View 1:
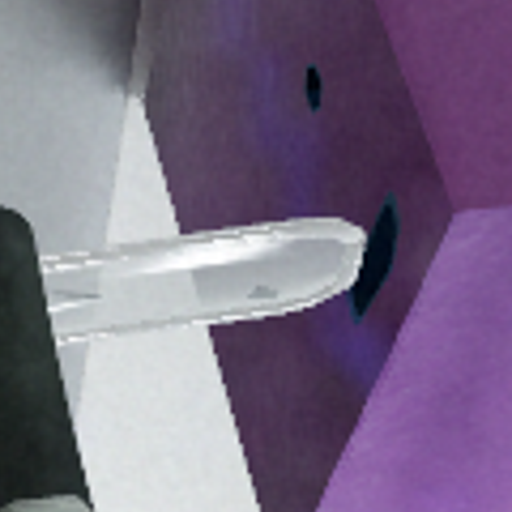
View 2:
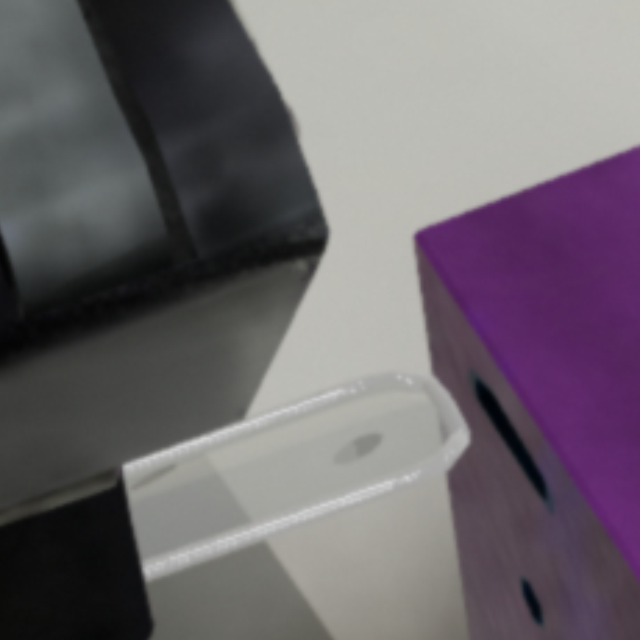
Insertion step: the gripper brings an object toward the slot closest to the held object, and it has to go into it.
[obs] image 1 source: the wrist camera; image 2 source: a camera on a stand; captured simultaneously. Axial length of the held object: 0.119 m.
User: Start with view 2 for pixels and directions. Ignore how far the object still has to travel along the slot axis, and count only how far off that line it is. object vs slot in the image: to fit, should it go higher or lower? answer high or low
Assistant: low

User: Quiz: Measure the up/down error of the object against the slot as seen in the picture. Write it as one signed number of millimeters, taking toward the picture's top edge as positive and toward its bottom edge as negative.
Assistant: +3 mm

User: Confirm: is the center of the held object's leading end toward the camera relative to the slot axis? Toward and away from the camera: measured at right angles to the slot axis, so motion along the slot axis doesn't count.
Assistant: No

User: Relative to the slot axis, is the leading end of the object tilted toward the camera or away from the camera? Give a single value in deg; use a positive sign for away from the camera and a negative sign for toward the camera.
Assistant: 0

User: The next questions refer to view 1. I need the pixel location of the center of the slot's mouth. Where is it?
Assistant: (375, 265)

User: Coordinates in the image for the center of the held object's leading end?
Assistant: (357, 263)

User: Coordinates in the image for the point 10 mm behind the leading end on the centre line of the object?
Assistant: (228, 278)

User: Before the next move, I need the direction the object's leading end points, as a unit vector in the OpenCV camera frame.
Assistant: [0.97, -0.12, 0.22]

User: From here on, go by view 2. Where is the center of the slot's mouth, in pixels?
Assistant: (510, 434)

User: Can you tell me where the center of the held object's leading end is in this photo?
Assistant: (453, 403)

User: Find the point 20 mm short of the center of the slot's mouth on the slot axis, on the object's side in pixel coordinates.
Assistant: (250, 536)

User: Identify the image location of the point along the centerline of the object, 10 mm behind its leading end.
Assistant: (323, 451)

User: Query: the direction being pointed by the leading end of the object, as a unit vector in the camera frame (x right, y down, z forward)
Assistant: [0.91, -0.33, 0.25]

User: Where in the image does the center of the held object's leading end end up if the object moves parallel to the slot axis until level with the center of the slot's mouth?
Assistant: (489, 389)

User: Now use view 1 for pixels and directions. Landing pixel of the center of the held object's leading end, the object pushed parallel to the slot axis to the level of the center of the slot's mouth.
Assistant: (391, 259)
